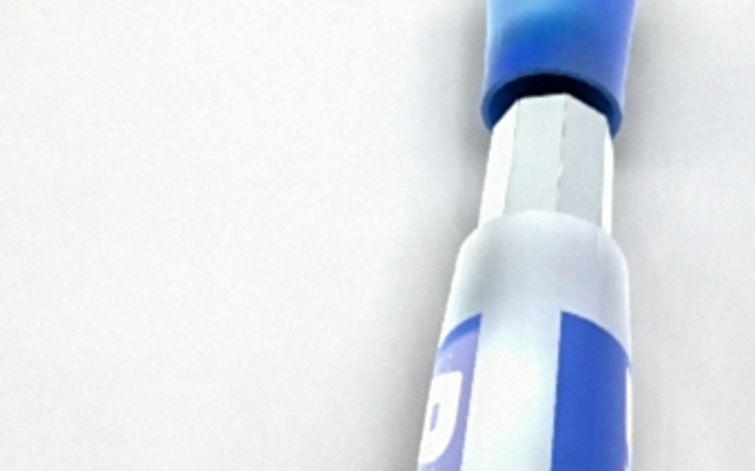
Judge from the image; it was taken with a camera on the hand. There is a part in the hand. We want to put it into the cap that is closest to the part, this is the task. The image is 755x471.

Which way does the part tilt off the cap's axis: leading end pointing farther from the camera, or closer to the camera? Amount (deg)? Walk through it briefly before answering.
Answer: Leading end at (553, 141)
30 mm back along its center line: (533, 364)
If it were straight, that would be at (529, 400)
The difference has a component of 29.7 px closer to the camera
At about 4.8 px/mm, that's 29.7 / 4.8 = 6.2 mm
Its back end leans asin(6.2 / 30) = 12° that way, so its leading end points farther from the camera
Answer: Farther, 12 degrees
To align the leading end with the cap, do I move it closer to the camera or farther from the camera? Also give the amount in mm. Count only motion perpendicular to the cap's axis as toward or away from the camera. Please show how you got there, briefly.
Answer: Leading end at (553, 141), cap at (551, 116)
Gap along the axis ≈ 5.7 mm
Pushed straight in, it lands at (557, 100)
Its miss has a component of 16.1 px closer to the camera
Scale that way ≈ 5.79 px/mm
Offset = 16.1 / 5.79 = 2.8 mm
Answer: Farther, 2.8 mm
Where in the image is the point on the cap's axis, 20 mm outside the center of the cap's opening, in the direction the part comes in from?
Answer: (536, 269)
